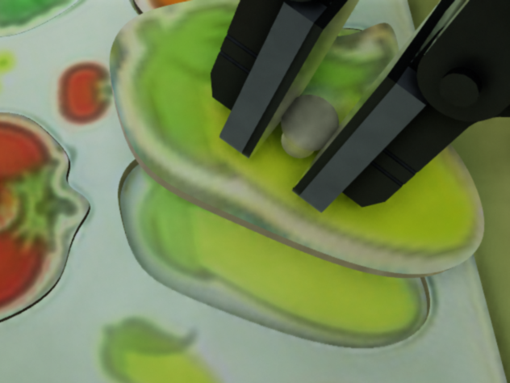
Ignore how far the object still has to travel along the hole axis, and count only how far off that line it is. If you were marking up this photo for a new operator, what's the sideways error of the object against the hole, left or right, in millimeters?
Right, 4.9 mm
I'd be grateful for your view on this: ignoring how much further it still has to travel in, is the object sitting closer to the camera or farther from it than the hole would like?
farther
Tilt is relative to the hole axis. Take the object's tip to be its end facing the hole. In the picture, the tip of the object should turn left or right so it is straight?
right
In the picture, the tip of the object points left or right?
left
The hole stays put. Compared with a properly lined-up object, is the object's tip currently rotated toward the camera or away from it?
The tip is rotated 8° away from the camera.
